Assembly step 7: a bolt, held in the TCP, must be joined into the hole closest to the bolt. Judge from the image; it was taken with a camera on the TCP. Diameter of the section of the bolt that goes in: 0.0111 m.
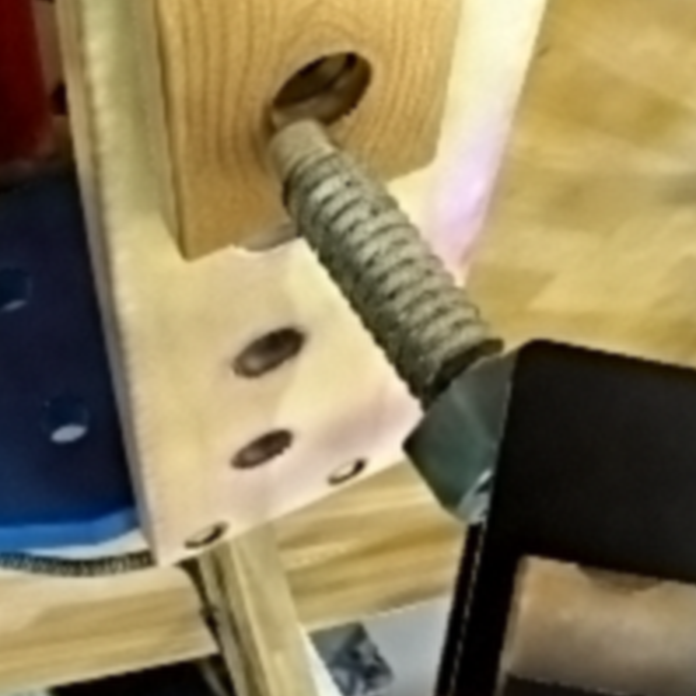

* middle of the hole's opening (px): [321, 95]
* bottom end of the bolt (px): [293, 140]
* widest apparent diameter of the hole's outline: 110 px
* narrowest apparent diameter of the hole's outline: 63 px
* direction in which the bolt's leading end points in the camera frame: [-0.53, -0.68, 0.50]
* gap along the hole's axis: 2.9 mm
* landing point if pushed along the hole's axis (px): [282, 123]
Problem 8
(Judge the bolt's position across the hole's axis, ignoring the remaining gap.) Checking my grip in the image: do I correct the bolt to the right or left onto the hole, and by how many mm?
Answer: Right, 6.0 mm
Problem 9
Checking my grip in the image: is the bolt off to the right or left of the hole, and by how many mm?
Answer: Left, 6.0 mm
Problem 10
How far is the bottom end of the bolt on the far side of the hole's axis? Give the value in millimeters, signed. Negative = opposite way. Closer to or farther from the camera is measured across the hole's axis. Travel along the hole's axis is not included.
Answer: +0.5
